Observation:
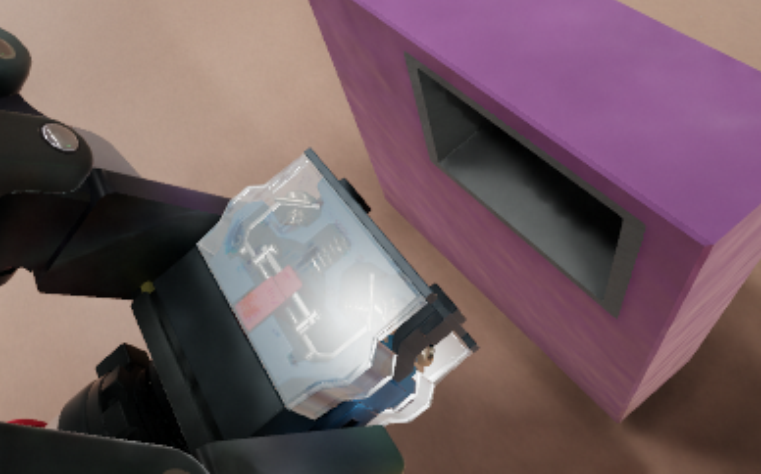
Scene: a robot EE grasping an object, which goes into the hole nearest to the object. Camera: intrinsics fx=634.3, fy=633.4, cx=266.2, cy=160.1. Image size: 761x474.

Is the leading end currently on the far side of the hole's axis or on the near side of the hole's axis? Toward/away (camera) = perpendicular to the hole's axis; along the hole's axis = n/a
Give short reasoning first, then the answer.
Leading end at (401, 242), hole at (509, 184)
Gap along the axis ≈ 19.0 mm
Pushed straight in, it lands at (489, 170)
Its miss has a component of 5.3 px to the far side
Scale that way ≈ 2.11 px/mm
Offset = 5.3 / 2.11 = 2.5 mm
Answer: Far side
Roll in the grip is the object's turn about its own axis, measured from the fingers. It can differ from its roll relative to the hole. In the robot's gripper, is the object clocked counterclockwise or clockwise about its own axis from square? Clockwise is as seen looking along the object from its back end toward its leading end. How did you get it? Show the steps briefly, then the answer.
Across its leading end, its midline runs from (348, 181) to (466, 317)
Square in the fingers, that would run from (346, 179) to (467, 319)
So it's rolled about 3° counterclockwise
Answer: Counterclockwise
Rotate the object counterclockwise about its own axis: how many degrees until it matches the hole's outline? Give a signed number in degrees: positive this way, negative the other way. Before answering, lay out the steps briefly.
Across its leading end, its midline runs from (348, 181) to (466, 317)
Matched to the hole, that would run from (346, 179) to (467, 319)
So it's rolled about 3° counterclockwise
Answer: -3
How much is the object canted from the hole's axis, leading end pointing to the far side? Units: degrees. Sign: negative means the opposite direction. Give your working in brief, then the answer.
If it were straight, the object would be seen about 81° from end-on
It's seen about 89° from end-on
Its back end leans 89 - 81 = 8° to the far side, so its leading end points to the near side
Answer: -8
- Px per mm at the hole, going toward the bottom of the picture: 6.5
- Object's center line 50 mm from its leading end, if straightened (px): (156, 444)
